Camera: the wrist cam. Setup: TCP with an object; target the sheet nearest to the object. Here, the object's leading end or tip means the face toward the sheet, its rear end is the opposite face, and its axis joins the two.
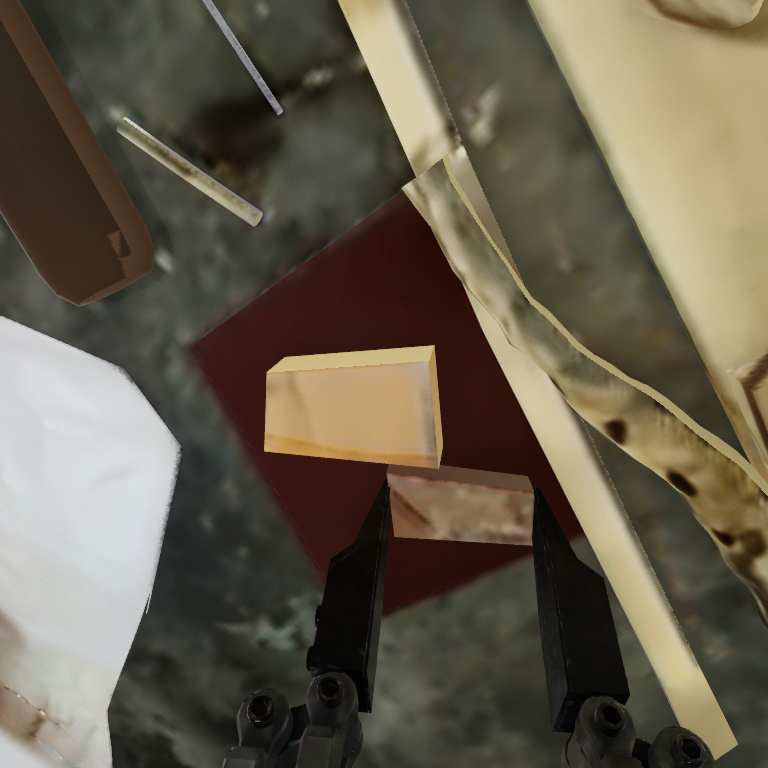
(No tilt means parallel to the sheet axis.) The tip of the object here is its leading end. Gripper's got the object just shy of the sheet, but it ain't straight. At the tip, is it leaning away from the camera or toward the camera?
Away
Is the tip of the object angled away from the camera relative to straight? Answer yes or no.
yes
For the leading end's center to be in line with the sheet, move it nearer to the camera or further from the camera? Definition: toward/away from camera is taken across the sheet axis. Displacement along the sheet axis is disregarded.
Nearer
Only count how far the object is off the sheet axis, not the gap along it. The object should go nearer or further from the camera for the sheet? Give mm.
Nearer, 7 mm.
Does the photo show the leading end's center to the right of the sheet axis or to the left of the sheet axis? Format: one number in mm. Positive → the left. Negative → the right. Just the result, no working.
-28
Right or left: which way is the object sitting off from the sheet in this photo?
right
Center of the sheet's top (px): (380, 436)
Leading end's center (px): (459, 492)
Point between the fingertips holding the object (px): (460, 485)
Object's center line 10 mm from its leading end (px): (460, 504)
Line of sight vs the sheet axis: 26 degrees
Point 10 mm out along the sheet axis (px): (374, 449)
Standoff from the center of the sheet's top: 9 mm
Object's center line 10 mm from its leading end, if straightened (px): (457, 509)
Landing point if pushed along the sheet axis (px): (460, 478)
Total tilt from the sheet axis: 10 degrees
